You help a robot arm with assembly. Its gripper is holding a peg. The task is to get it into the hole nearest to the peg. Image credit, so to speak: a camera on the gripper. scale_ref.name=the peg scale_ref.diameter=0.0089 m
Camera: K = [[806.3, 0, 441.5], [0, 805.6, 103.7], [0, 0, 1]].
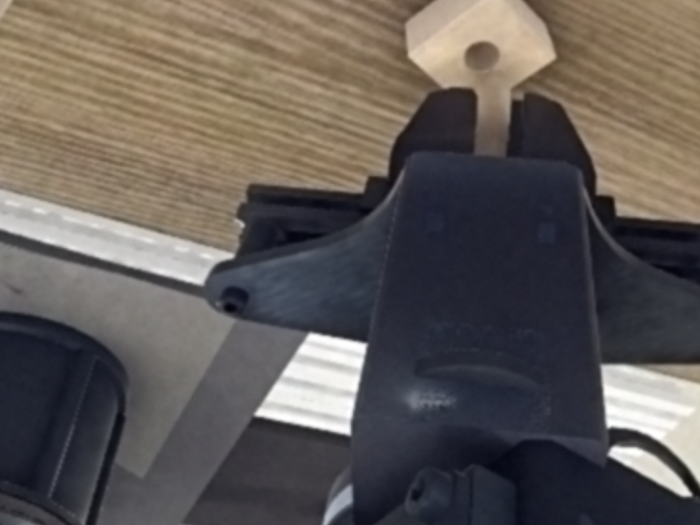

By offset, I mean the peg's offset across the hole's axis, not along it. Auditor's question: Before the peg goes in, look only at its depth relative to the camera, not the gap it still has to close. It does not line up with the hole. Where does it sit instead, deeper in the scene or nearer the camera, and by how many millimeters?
Deeper in the scene, 8.3 mm

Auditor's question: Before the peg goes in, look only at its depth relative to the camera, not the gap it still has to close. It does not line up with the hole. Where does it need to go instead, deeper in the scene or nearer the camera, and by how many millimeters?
Nearer the camera, 8.3 mm

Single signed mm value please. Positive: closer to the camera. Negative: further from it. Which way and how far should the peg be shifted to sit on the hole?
8.3

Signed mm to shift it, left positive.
1.8 mm

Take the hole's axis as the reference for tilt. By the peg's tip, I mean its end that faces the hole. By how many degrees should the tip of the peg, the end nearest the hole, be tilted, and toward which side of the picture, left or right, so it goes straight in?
8.4° to the left

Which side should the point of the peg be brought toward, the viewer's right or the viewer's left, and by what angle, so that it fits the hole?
The viewer's left, 8.4°

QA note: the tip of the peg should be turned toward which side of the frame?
Left

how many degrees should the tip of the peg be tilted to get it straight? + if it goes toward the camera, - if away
+7.7°

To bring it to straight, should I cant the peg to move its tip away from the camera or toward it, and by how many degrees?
Tip toward the camera, 7.7°

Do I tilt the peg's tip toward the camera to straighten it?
Yes.
